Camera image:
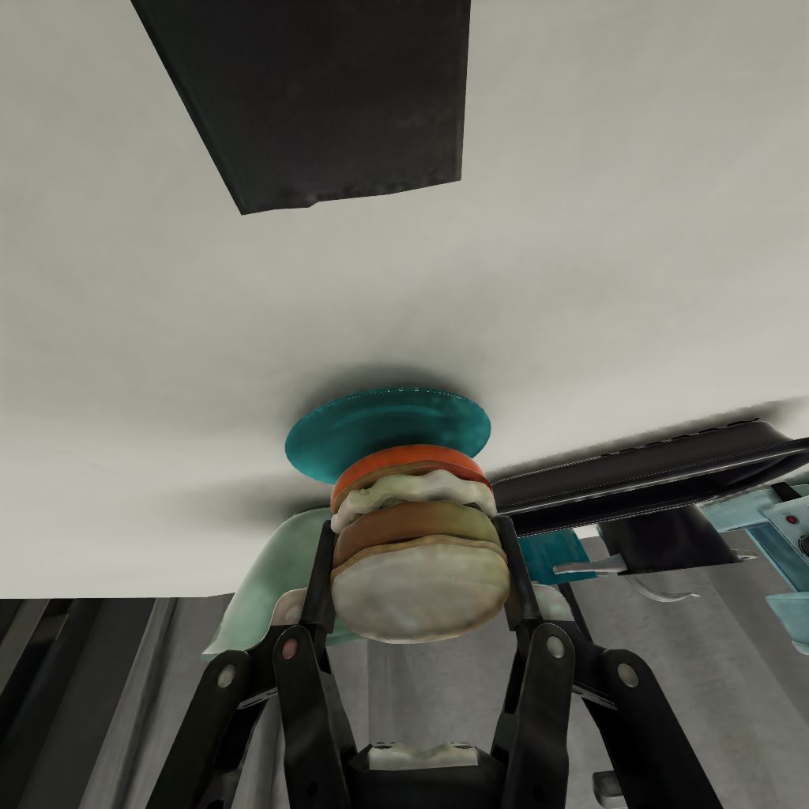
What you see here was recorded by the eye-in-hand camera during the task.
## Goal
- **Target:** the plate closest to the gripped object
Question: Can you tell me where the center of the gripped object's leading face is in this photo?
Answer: [409, 489]
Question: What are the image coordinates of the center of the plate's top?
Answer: [392, 452]
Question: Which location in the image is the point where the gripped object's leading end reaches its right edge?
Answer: [479, 481]
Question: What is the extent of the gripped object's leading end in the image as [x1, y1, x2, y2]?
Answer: [335, 441, 479, 523]
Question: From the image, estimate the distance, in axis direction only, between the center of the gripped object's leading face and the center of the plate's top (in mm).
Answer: 16 mm
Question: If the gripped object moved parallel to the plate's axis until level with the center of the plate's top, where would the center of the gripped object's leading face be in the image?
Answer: [405, 461]
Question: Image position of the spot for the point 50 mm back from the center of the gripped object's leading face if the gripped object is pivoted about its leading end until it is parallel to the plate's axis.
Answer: [424, 609]
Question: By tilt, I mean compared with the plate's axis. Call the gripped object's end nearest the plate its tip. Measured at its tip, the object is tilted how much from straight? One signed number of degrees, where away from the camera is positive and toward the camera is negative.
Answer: +12.7°
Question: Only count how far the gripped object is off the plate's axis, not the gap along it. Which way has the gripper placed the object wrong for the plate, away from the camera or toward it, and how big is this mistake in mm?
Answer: Away from the camera, 13 mm.
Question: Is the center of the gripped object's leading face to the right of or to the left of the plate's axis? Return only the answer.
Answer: right
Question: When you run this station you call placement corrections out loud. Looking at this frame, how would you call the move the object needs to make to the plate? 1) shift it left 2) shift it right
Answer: 1
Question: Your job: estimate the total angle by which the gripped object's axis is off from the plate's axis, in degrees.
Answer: 12.7°
